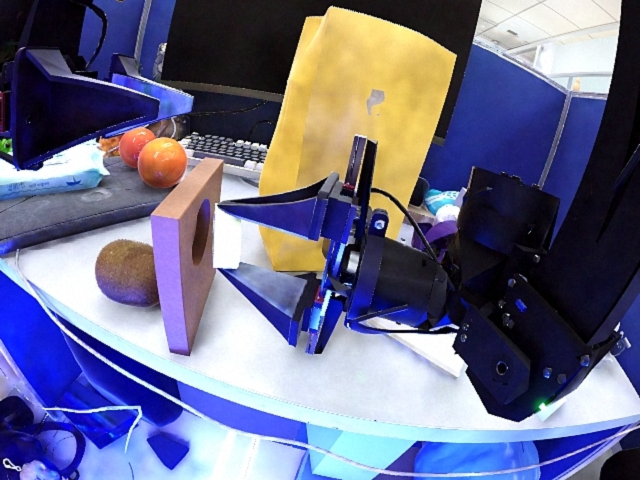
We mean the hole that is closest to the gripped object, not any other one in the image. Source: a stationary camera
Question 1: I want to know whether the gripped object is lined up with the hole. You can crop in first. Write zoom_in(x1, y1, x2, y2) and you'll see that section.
zoom_in(160, 160, 280, 280)
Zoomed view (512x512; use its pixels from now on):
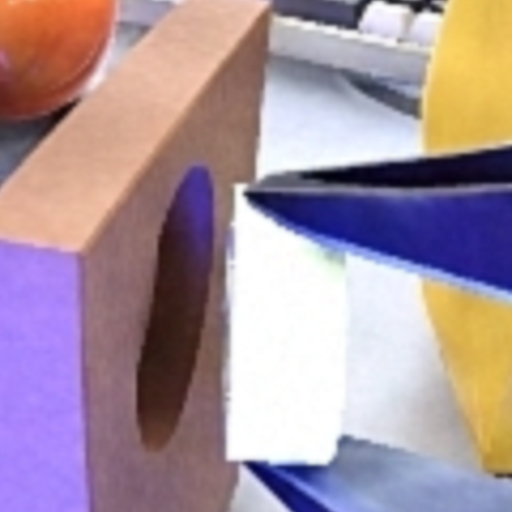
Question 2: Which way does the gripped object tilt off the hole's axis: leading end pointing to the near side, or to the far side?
Near side
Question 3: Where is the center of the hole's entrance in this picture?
(177, 309)
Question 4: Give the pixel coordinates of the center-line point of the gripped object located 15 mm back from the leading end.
(314, 324)
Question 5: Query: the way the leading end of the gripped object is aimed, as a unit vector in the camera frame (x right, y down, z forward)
[-0.92, -0.03, -0.38]
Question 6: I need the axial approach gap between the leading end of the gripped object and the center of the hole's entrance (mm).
8.8 mm
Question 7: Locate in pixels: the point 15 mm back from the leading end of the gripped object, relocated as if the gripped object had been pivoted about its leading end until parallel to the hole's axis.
(312, 335)
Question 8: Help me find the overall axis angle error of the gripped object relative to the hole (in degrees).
14°
